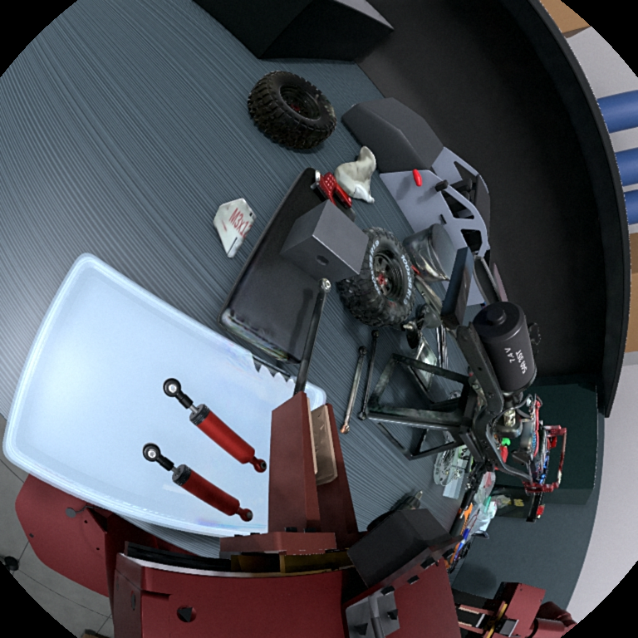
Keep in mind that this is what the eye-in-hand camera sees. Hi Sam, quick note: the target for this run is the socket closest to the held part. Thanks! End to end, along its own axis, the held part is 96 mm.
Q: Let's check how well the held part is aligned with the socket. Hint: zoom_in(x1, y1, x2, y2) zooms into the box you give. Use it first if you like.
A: zoom_in(270, 230, 370, 330)
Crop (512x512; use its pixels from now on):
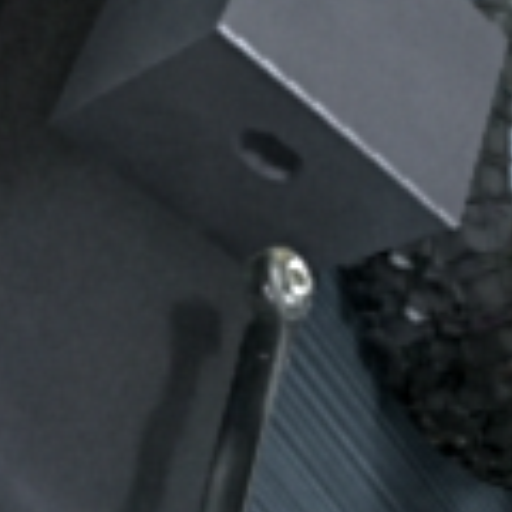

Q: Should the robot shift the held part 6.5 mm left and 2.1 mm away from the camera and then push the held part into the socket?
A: No. Tilt the held part's back end 4° left and 7° away from the camera, pivoting on its leading end. Then make that move, and push it straight in.
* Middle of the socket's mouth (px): x=267, y=155
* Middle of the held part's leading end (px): x=283, y=256
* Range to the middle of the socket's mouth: 19.6 cm
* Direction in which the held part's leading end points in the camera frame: [0.19, -0.85, 0.49]
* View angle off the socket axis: 55°
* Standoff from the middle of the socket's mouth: 15.8 mm
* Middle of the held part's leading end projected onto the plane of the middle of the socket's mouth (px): x=316, y=163
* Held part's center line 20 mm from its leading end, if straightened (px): x=238, y=387
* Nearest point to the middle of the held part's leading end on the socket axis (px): x=234, y=248
